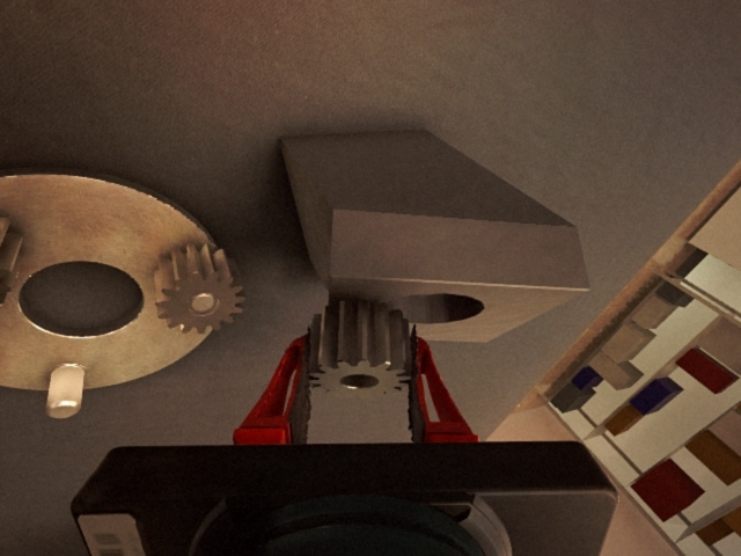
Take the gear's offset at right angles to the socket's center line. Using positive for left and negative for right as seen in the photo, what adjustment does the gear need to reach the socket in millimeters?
-31.2 mm

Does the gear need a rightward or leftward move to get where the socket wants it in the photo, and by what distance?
Rightward, 31.2 mm

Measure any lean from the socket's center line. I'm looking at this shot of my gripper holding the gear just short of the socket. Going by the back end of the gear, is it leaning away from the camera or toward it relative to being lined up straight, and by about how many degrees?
Toward the camera, 14°

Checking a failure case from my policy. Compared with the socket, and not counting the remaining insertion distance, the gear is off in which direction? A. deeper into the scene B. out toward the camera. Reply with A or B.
B

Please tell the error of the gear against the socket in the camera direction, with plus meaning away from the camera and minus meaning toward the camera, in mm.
-2.6 mm

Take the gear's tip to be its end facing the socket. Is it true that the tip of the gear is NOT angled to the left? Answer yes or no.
no

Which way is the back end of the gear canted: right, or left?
It's canted right.

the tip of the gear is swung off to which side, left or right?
left
